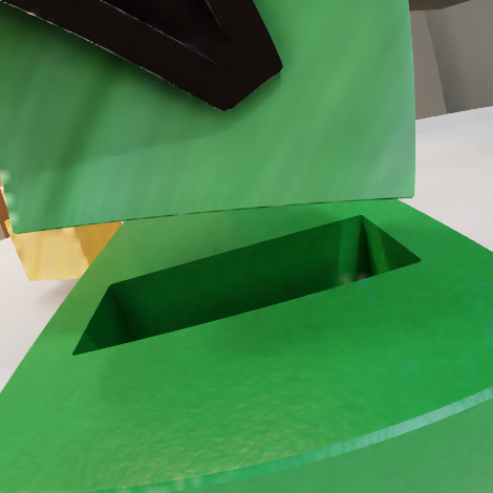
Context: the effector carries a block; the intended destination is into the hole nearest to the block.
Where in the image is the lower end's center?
(211, 191)

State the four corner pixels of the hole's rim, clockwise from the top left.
(109, 284), (361, 214), (423, 260), (71, 356)

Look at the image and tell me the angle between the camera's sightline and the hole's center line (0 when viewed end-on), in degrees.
68°

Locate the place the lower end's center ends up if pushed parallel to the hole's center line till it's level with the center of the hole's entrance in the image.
(238, 282)

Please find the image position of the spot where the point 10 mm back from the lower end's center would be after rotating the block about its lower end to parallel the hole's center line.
(195, 137)

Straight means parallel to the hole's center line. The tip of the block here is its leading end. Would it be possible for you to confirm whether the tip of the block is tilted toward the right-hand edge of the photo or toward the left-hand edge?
It is tilted toward the left-hand edge.

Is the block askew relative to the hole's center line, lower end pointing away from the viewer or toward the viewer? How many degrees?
away, 1°

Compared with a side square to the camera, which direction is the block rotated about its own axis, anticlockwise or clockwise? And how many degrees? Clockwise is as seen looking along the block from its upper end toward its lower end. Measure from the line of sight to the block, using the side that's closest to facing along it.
clockwise, 2°

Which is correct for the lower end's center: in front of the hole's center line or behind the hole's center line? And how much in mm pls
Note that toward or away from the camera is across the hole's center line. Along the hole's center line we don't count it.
in front, 3.3 mm

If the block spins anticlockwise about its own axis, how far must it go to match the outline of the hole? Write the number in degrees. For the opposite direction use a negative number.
1

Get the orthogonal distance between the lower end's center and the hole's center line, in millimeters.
3.3 mm
